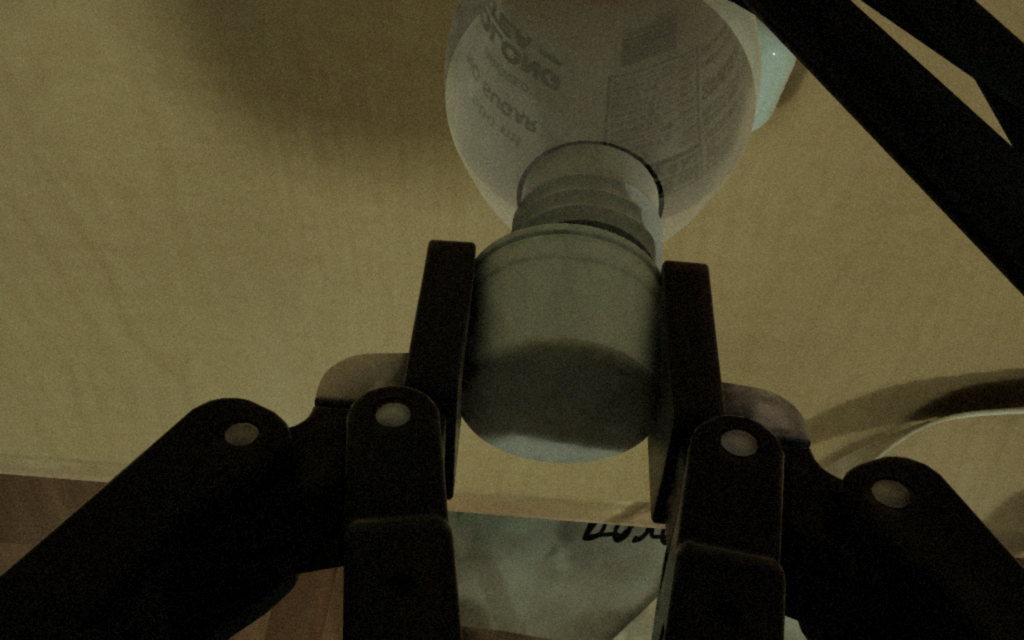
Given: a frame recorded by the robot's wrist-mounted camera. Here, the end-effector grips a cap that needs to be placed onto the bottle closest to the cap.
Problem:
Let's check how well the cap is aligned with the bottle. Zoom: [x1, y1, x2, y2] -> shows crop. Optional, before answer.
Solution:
[300, 20, 720, 440]
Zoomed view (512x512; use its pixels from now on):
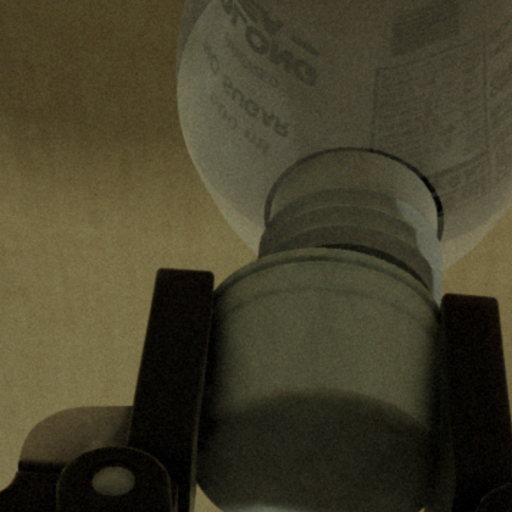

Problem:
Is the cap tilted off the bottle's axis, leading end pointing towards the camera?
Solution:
Yes

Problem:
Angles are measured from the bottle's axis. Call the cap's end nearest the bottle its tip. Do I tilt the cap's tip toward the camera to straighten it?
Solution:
No.

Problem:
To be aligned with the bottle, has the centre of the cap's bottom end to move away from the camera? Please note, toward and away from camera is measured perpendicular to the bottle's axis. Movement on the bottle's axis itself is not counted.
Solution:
Yes

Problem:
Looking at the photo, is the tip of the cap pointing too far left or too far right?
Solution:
It's pointing too far left.

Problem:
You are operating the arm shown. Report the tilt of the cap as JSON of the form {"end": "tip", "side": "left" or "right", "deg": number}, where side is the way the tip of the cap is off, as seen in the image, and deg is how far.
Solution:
{"end": "tip", "side": "left", "deg": 2}

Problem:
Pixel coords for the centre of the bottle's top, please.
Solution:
(345, 313)

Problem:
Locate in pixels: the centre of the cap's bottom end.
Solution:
(323, 332)

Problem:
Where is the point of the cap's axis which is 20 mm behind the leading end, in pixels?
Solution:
(316, 453)

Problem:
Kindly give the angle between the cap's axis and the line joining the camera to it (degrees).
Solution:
49°

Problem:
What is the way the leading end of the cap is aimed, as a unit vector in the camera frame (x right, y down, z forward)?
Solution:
[0.07, -0.76, 0.64]

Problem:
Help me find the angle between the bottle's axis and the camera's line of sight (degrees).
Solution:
42°

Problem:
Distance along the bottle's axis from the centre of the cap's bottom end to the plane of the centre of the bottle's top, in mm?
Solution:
9.4 mm

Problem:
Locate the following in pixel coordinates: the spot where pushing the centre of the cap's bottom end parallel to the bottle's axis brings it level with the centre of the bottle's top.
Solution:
(328, 285)
